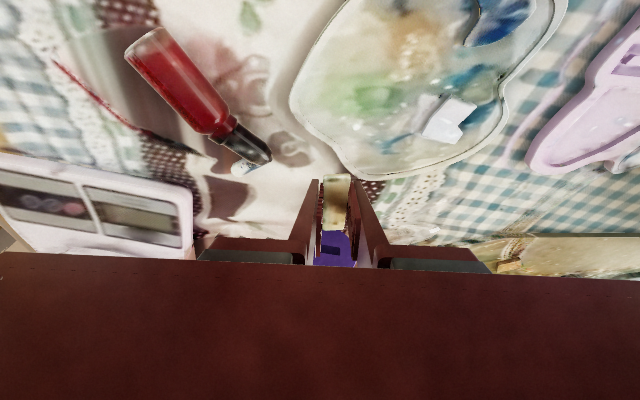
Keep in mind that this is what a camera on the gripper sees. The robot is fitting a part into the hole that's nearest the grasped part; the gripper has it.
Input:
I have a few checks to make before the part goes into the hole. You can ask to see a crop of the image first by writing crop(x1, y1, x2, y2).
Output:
crop(280, 140, 400, 260)
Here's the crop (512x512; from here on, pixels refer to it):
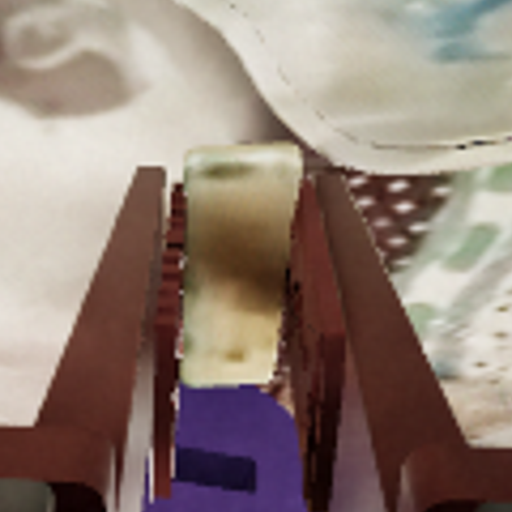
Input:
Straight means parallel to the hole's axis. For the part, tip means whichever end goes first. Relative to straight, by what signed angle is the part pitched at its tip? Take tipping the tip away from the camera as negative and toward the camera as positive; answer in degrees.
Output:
+6°
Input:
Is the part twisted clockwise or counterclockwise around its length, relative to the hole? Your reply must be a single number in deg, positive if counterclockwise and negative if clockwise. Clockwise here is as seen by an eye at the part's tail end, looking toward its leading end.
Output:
2
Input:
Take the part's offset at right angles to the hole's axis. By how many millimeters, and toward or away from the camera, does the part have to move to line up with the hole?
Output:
8.5 mm toward the camera.
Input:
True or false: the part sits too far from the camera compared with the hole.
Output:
True
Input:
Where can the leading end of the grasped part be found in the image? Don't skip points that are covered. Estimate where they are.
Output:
[224, 379]
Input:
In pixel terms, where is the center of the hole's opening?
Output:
[203, 467]
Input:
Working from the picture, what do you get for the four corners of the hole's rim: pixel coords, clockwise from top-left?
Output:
[150, 441], [256, 458], [256, 494], [147, 476]
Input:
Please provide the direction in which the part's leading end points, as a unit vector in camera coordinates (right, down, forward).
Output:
[-0.02, 0.82, 0.57]
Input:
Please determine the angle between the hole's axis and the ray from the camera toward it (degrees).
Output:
37
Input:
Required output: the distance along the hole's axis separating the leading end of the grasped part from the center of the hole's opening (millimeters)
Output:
9.9
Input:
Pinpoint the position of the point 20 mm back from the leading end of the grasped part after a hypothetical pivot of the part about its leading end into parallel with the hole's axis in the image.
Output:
[259, 284]
